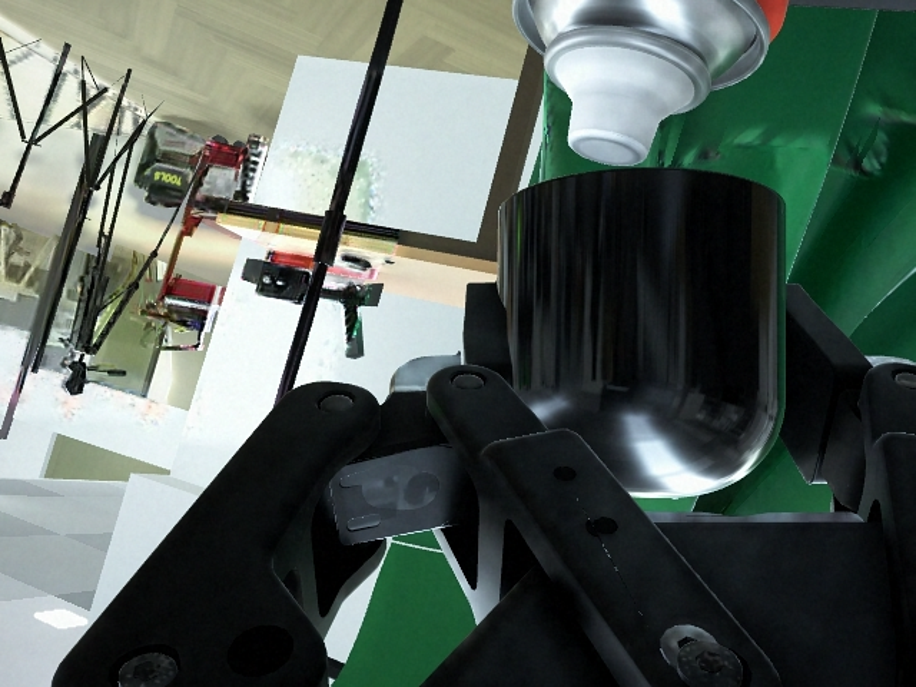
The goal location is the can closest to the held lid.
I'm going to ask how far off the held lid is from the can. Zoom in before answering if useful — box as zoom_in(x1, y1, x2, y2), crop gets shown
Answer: zoom_in(400, 50, 880, 530)
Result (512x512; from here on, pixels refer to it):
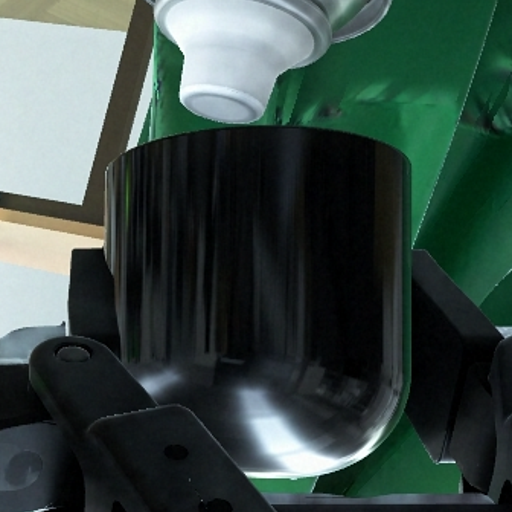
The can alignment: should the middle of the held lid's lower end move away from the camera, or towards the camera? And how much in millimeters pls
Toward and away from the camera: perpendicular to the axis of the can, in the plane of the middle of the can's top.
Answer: towards, 2 mm
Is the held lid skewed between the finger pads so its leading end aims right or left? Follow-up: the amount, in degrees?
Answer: right, 2 degrees
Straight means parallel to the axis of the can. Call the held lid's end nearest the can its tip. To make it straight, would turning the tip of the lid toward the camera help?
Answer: Yes
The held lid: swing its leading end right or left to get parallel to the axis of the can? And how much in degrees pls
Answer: right, 13 degrees
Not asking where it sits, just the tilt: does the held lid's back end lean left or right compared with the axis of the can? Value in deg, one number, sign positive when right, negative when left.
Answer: 13
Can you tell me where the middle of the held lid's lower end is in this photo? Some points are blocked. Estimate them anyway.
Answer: (253, 177)
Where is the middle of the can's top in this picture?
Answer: (220, 108)
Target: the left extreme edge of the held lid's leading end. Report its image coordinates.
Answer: (105, 176)
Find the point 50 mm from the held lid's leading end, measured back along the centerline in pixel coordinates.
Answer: (250, 458)
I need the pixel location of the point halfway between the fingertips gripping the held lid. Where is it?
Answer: (237, 287)
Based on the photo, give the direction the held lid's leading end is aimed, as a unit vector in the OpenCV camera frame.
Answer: [0.04, -0.99, 0.15]
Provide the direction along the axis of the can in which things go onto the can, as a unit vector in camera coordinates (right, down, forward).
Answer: [0.25, -0.96, 0.09]
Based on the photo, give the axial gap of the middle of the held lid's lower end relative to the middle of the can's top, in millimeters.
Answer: 10 mm
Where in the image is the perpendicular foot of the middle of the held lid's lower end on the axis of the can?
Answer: (206, 163)
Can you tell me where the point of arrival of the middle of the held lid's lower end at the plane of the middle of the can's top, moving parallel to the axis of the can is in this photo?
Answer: (266, 123)
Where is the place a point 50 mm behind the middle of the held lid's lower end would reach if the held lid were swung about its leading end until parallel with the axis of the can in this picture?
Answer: (186, 448)
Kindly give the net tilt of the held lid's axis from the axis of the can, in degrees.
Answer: 13 degrees
